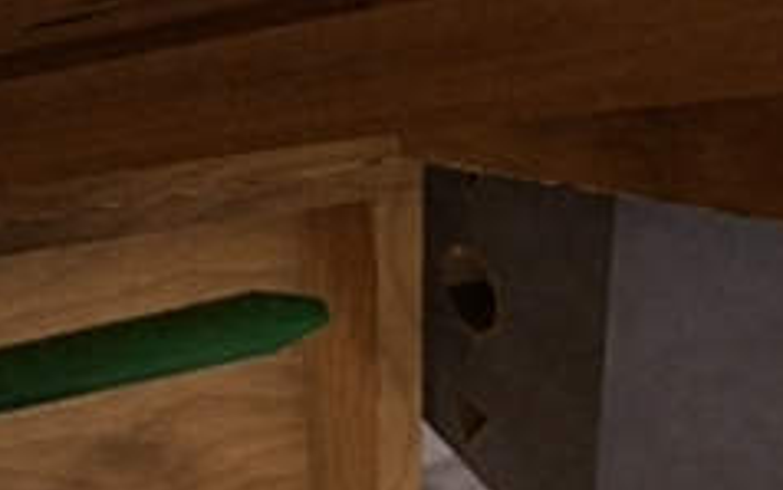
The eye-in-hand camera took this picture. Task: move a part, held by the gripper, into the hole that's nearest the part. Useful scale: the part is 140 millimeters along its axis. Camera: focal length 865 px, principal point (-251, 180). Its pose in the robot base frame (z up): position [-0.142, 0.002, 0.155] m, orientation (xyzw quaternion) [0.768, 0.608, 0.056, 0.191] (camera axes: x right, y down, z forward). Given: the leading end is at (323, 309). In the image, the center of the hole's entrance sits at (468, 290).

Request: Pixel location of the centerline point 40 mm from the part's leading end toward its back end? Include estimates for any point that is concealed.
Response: (28, 374)
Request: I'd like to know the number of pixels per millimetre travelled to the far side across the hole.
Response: 3.9
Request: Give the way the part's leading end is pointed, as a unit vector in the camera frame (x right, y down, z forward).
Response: [0.96, -0.24, -0.11]
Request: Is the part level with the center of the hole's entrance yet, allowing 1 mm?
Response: no
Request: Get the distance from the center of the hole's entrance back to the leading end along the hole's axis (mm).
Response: 19 mm
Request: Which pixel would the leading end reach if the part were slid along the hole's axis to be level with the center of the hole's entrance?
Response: (488, 287)
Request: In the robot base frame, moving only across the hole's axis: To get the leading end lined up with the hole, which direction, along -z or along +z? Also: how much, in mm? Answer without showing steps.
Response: -z, 4 mm
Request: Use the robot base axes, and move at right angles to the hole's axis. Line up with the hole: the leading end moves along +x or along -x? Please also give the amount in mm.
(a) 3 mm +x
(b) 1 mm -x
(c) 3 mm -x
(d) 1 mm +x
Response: a
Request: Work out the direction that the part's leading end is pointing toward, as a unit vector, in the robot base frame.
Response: [-0.01, 0.99, -0.13]
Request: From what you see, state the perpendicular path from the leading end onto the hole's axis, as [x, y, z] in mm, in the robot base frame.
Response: [2.7, 0.0, -4.0]
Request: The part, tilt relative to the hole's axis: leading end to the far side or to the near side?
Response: far side
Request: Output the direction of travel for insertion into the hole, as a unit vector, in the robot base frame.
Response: [0.00, 1.00, 0.00]
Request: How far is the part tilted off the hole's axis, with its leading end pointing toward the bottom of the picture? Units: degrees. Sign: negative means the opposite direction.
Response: -5
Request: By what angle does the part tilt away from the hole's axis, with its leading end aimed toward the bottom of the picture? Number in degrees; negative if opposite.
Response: -5
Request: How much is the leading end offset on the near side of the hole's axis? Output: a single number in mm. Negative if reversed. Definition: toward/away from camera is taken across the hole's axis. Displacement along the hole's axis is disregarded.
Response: 5
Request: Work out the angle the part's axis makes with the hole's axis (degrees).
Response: 8°
